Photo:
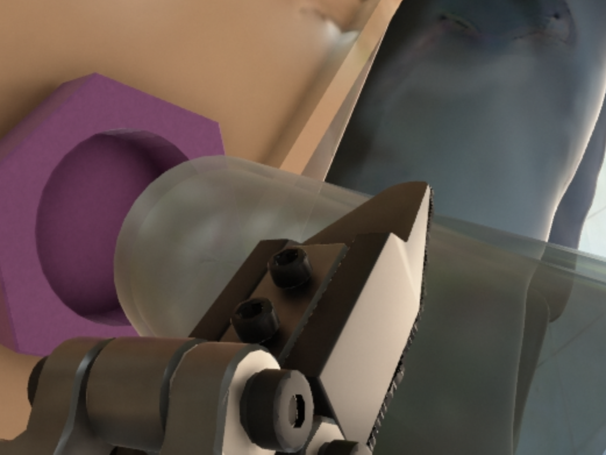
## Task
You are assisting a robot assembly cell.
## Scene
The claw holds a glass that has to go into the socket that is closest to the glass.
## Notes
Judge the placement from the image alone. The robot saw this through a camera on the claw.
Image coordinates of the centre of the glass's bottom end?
[212, 255]

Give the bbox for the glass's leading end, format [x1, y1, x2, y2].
[113, 155, 300, 354]

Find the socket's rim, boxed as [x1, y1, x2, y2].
[36, 128, 209, 326]

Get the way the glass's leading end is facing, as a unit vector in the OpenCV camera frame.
[-0.40, -0.10, 0.91]

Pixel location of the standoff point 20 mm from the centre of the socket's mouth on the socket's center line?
[160, 228]

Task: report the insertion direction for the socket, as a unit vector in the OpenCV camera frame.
[-0.57, 0.08, 0.81]

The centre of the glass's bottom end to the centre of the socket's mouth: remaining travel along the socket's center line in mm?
37.2 mm

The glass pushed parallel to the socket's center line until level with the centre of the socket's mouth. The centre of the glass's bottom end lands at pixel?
[149, 247]

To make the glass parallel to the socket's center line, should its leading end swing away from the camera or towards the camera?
towards

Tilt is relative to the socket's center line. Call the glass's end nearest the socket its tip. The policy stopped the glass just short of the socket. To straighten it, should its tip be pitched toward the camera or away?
Its tip should be pitched toward the camera.

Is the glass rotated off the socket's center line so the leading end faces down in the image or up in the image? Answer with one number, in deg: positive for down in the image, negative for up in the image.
-13

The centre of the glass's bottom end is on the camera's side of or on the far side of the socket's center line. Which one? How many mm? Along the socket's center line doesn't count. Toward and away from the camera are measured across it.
far side, 8.6 mm

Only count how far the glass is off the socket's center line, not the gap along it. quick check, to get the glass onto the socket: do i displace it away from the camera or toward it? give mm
toward the camera, 8.6 mm
